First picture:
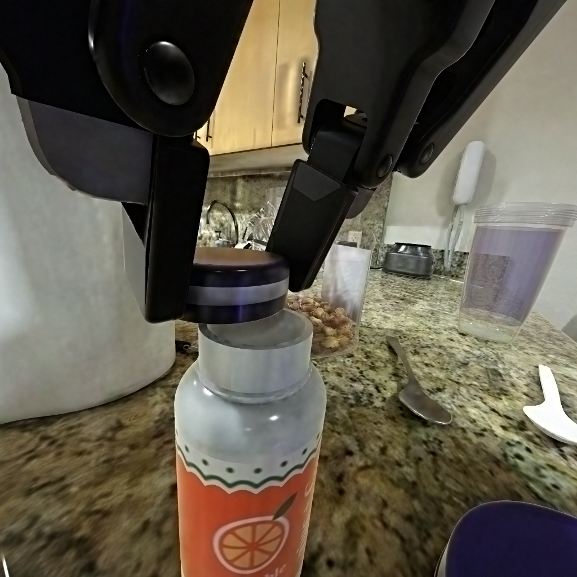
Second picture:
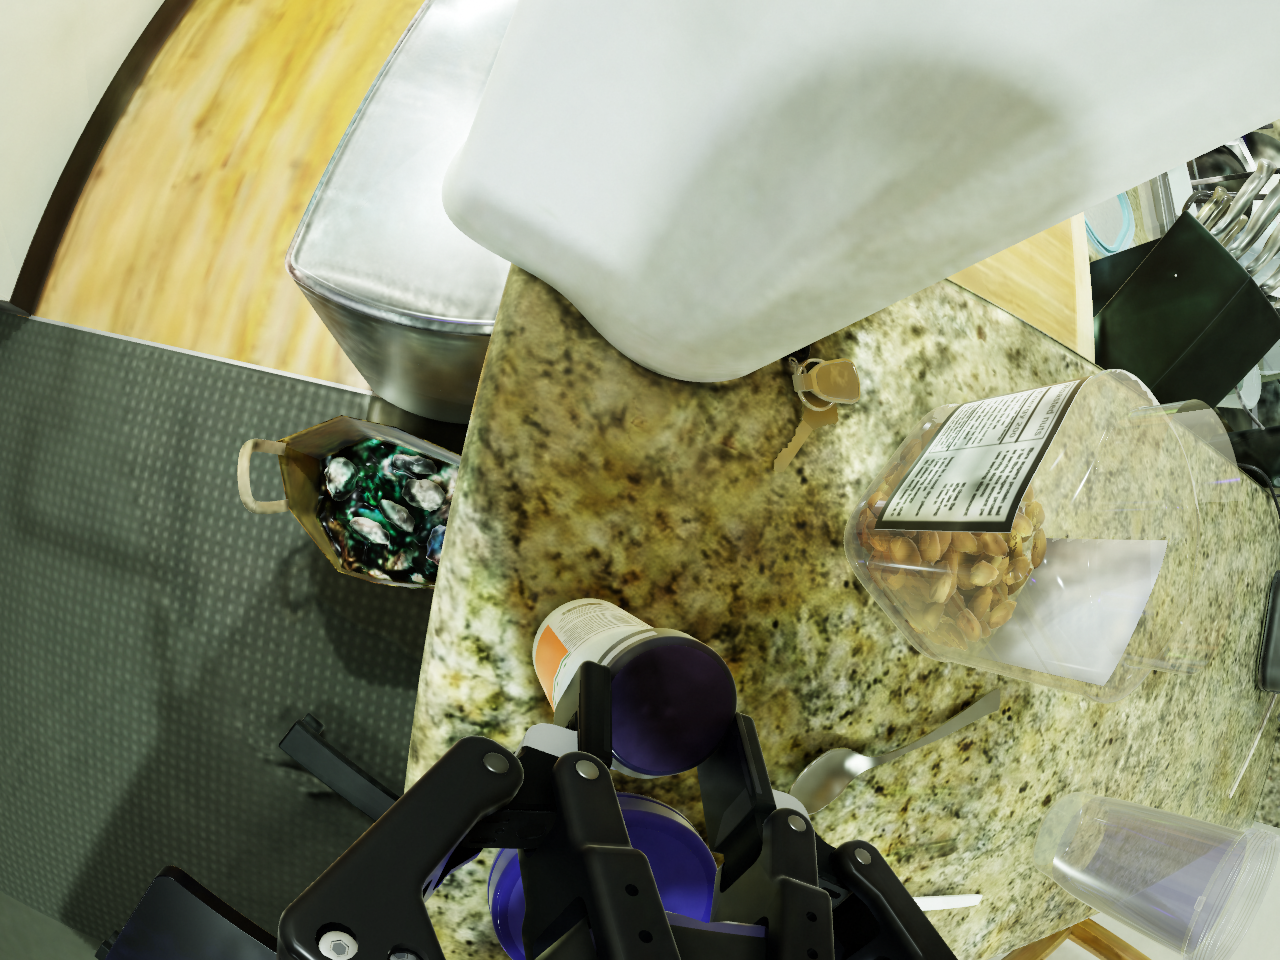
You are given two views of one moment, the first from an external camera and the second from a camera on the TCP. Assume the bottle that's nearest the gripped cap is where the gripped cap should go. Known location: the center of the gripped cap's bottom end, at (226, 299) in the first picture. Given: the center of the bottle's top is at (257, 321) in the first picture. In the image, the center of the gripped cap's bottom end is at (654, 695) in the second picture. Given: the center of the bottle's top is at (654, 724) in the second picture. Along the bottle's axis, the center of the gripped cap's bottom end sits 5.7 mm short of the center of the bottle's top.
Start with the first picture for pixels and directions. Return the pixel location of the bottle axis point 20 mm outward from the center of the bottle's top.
(261, 259)
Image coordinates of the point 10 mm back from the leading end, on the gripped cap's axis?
(226, 269)
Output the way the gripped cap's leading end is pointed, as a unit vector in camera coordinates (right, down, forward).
[-0.07, 0.96, 0.27]
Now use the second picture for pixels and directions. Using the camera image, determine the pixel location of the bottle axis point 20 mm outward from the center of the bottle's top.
(676, 747)
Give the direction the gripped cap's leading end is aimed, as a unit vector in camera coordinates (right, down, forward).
[-0.25, 0.05, 0.97]
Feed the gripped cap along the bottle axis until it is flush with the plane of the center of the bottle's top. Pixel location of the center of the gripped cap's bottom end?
(648, 689)
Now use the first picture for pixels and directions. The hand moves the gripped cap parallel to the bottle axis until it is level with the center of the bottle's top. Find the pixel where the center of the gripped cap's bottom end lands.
(225, 315)
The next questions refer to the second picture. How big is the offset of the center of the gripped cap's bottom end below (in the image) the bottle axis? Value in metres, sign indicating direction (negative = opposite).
-0.0112
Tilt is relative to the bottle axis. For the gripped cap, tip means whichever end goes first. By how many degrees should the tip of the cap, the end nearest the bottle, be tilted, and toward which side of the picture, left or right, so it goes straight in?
2° to the left
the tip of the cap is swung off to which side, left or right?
right
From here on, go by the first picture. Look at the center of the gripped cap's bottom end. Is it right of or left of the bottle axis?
Left
